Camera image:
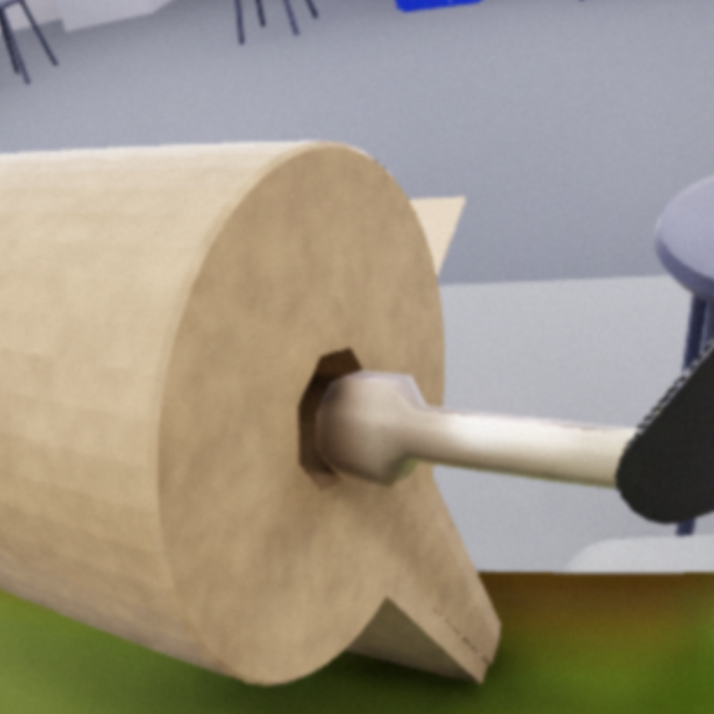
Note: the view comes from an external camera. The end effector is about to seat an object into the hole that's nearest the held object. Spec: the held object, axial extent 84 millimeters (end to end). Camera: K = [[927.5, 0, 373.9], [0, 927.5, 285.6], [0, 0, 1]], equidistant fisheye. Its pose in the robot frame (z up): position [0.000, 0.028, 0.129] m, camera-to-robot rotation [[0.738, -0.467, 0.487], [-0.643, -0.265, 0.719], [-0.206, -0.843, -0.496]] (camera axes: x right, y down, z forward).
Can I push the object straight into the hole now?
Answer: Yes. It's lined up and straight, so slide it straight in.
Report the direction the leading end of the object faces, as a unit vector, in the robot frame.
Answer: [-0.38, 0.92, -0.02]
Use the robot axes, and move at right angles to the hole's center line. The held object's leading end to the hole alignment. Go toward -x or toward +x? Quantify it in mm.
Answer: +x, 0.1 mm
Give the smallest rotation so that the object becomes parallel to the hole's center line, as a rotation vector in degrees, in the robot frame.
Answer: [1, 0, 1]
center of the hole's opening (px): (335, 419)
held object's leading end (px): (339, 422)
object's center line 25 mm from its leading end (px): (577, 453)
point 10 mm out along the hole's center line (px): (425, 432)
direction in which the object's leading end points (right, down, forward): [-0.87, -0.05, 0.48]
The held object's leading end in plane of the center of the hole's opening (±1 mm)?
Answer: yes
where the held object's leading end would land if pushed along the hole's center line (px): (335, 421)
